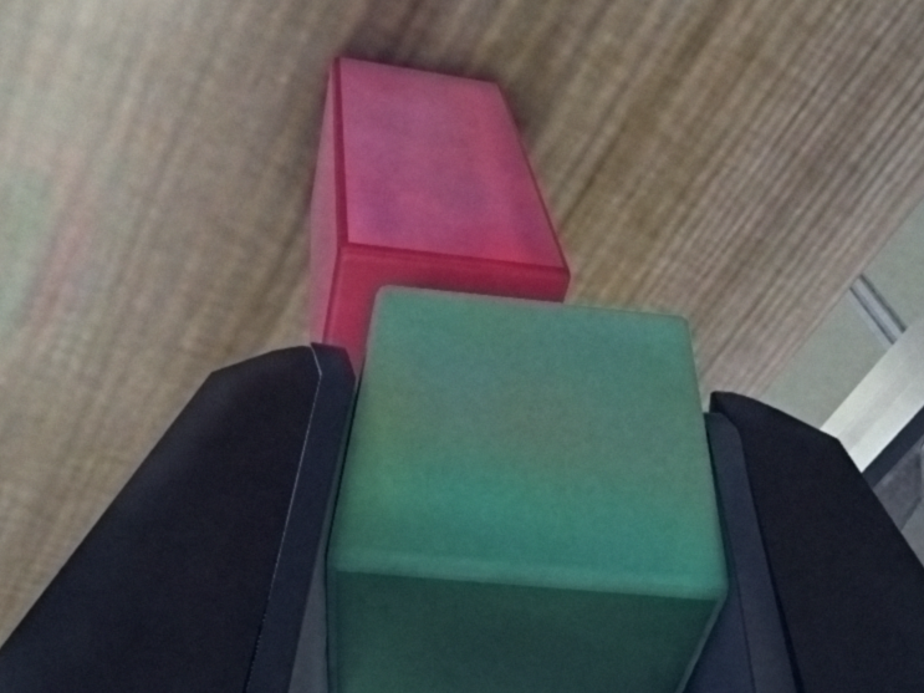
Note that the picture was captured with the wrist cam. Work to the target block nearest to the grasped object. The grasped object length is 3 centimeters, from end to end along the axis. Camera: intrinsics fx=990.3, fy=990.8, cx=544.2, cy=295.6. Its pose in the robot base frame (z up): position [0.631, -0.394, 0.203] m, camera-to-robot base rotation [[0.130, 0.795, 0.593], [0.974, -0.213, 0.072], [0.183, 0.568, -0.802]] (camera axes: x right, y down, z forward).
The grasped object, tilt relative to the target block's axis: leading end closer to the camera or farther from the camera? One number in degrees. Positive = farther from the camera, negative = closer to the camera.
-5
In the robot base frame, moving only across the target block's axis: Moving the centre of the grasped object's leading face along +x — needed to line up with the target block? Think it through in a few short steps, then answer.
Move right ≈ -7.9 mm, along [0.02, 1.00, 0.00]
Move farther from the camera ≈ 11.0 mm, along [1.00, -0.02, 0.00]
x: -7.9 × 0.02 + 11.0 × 1.0 = 10.8 mm
=> yes
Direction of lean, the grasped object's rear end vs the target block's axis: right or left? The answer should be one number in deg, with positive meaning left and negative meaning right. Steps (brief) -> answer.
Leading end at (518, 401)
20 mm back along its center line: (512, 571)
If it were straight, that would be at (555, 553)
The difference has a component of 45.4 px left
At about 11.56 px/mm, that's 45.4 / 11.56 = 3.9 mm
Its rear end leans asin(3.9 / 20) = 11° that way, so its leading end points right
=> 11
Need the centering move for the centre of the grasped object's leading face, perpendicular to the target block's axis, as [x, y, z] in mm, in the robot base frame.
[10.9, -8.2, 0.0]
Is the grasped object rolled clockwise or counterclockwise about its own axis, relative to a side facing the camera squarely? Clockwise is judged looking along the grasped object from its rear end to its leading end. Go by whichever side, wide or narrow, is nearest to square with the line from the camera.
clockwise
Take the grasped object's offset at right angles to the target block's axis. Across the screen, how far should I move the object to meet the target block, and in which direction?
7.9 mm to the left
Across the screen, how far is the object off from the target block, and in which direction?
7.9 mm to the right
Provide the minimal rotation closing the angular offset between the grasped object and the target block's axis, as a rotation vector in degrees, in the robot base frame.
[-11, -5, 0]
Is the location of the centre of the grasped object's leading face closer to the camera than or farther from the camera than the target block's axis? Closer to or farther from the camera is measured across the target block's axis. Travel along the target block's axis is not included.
closer
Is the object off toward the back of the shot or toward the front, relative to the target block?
Toward the front
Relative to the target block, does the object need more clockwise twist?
Yes.
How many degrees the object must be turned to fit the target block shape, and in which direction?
7° clockwise
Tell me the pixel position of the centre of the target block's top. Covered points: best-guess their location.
(437, 357)
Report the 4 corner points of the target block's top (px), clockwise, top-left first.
(337, 247), (576, 275), (520, 448), (306, 435)
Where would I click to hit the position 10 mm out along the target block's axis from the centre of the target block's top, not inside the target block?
(445, 409)
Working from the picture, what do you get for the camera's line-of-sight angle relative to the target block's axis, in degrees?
39
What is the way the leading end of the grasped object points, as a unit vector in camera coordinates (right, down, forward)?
[0.00, -0.66, 0.75]
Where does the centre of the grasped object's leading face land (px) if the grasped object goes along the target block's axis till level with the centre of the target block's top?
(486, 275)
